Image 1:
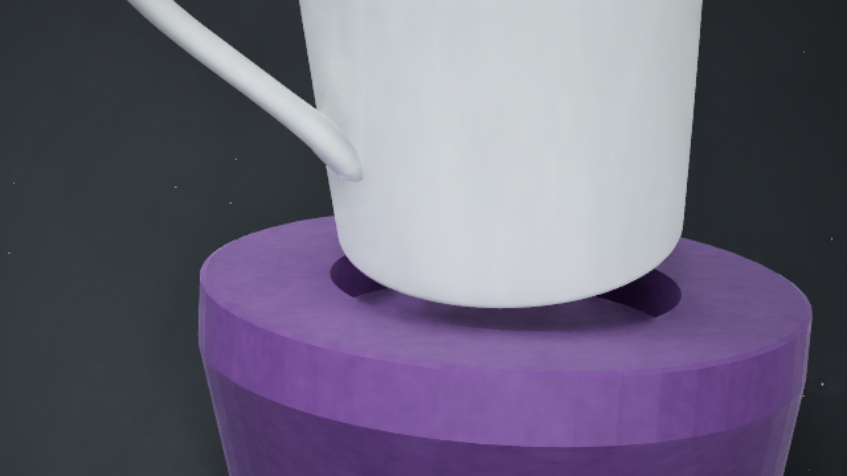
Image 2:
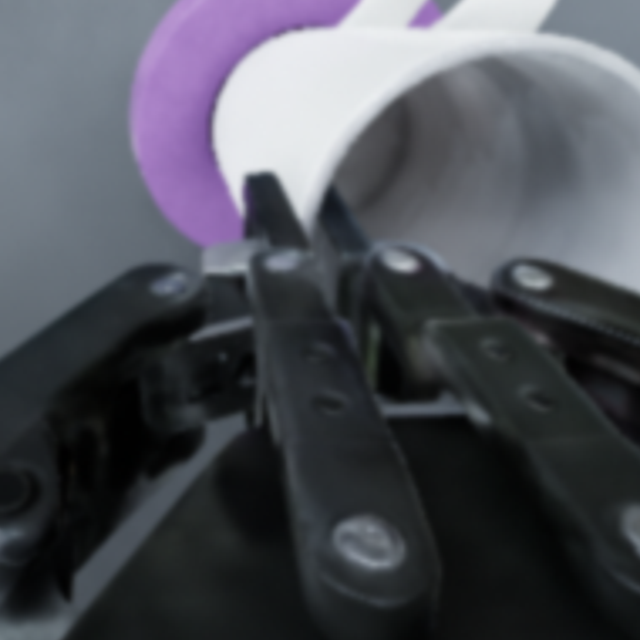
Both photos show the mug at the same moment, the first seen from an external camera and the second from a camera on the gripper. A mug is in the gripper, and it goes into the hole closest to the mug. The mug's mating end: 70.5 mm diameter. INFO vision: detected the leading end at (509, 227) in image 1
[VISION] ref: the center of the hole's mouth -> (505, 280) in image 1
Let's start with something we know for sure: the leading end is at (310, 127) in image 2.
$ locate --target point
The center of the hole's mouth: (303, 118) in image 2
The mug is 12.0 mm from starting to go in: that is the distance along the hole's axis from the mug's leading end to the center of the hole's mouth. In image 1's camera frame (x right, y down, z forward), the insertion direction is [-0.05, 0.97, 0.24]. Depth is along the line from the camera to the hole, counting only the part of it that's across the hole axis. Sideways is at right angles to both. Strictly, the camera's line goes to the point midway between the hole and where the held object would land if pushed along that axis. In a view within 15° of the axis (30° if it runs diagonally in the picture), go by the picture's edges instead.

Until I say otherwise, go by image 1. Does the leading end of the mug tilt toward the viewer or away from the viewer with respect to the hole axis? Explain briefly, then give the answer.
If it were straight, the mug would be seen about 76° from end-on
It's seen about 63° from end-on
Its back end leans 76 - 63 = 13° toward the viewer, so its leading end points away from the viewer
Answer: away

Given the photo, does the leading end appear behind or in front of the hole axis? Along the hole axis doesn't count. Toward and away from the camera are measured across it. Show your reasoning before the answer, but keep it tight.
Image 1: leading end at (509, 227), hole at (505, 280)
Image 2: leading end at (310, 127), hole at (303, 118)
Let g be the gap along the axis, d the offset away from image 1's camera, and s the offset to the right in image 1
s ≈ 0.2 mm
In image 1 it looks 10.8 mm out along the axis: 0.97 g + 0.26 d = 10.8
In image 2 it looks 3.8 mm out along the axis: 0.54 g + 0.84 d + 0.03 s = 3.8
Solving: g = 12.0 mm, d = -3.2 mm
Answer: in front

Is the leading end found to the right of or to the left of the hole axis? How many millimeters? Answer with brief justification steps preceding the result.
Leading end at (509, 227), hole at (505, 280)
Gap along the axis ≈ 12.0 mm
Pushed straight in, it lands at (506, 284)
Its miss has a component of 1.1 px to the right
Scale that way ≈ 4.94 px/mm
Offset = 1.1 / 4.94 = 0.2 mm
Answer: 0.2 mm right
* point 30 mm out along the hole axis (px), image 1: (514, 136)
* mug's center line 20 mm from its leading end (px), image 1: (506, 136)
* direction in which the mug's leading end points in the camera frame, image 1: [0.05, 0.89, 0.46]
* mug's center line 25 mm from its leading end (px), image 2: (334, 142)
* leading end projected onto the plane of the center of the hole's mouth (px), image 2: (297, 114)
